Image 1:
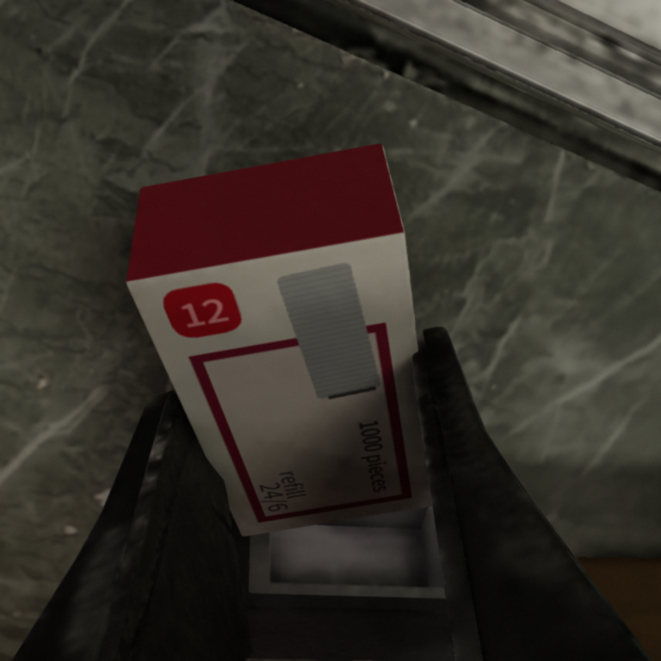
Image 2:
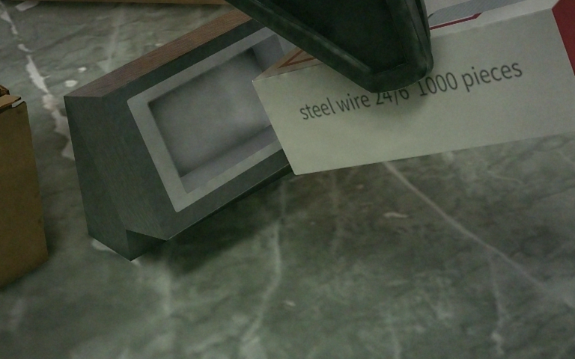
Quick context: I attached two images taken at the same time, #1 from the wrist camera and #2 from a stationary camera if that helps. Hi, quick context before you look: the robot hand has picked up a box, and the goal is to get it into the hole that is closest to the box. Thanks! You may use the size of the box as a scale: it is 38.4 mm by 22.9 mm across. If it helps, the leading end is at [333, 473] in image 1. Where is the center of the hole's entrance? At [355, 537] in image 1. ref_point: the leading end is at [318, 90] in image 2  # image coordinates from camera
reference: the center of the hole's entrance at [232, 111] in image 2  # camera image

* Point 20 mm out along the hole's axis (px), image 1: [371, 483]
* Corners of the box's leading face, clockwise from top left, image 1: [241, 444], [416, 414], [436, 506], [241, 537]
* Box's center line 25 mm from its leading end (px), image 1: [312, 396]
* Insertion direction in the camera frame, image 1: [-0.14, 0.74, 0.65]
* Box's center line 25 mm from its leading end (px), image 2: [411, 69]
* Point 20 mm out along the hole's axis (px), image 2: [279, 114]
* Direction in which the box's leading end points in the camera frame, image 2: [-0.75, 0.11, 0.66]
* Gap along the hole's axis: 25.0 mm
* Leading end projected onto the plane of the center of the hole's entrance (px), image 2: [258, 89]
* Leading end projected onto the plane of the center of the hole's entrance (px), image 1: [316, 542]
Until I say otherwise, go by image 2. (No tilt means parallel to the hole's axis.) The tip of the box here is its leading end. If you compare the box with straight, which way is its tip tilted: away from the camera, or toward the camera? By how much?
Toward the camera, 14 degrees
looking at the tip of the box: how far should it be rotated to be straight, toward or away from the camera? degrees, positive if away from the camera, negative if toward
+14°
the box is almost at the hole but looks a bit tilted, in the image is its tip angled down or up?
its tip is angled down.
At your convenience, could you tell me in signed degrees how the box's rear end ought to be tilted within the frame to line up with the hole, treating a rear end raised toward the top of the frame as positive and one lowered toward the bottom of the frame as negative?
-11°
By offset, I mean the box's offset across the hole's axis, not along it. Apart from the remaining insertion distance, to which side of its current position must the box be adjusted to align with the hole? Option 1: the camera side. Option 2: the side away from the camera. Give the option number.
1
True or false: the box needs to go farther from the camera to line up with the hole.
False
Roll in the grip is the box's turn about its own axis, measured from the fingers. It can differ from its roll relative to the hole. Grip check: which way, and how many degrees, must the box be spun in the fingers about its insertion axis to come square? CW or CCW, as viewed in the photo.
CW 5°
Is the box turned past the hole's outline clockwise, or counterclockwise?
counterclockwise
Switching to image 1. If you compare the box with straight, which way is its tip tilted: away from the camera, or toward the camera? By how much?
Away from the camera, 8 degrees
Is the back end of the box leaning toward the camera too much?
Yes
